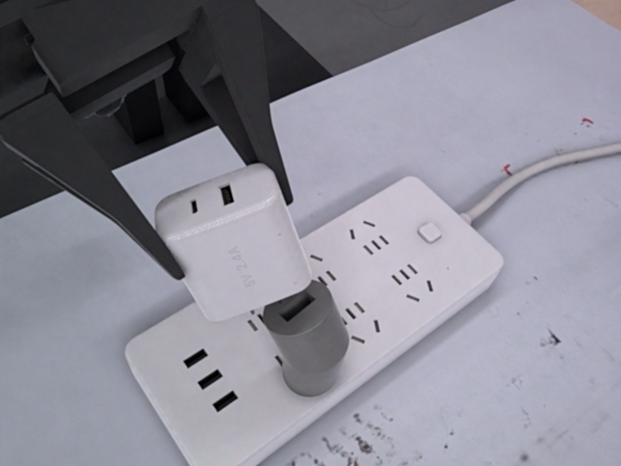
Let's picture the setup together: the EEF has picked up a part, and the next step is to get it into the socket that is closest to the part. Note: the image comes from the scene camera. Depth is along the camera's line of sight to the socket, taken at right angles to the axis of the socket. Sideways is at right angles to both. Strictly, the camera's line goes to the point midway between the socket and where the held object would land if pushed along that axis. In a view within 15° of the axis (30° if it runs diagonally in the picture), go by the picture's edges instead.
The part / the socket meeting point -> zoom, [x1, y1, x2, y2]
[220, 220, 370, 370]
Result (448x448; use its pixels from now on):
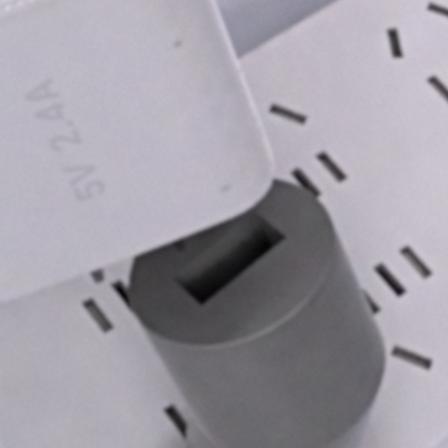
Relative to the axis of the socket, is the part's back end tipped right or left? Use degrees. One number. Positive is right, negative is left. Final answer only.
2
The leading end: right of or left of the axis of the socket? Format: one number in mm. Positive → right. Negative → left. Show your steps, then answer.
Leading end at (140, 259), socket at (228, 257)
Gap along the axis ≈ 4.6 mm
Pushed straight in, it lands at (151, 279)
Its miss has a component of 78.7 px left
Scale that way ≈ 6.62 px/mm
Offset = 78.7 / 6.62 = 11.9 mm
Answer: -11.9
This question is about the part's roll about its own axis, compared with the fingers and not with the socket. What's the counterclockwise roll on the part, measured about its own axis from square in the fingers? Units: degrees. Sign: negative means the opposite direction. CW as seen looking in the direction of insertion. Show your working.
Across its leading end, its midline runs from (95, 276) to (185, 243)
Square in the fingers, that would run from (102, 288) to (178, 231)
So it's rolled about 22° clockwise
Answer: -22
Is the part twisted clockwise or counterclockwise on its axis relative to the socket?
Clockwise
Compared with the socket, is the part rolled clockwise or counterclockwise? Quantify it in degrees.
Clockwise, 23°
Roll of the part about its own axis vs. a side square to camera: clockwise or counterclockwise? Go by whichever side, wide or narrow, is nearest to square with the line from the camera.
Clockwise
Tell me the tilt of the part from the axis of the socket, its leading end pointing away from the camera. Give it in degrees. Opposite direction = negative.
4
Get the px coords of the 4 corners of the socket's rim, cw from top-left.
(171, 277), (255, 211), (287, 237), (201, 306)
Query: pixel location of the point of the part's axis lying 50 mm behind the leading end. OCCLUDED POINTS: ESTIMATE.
(26, 27)
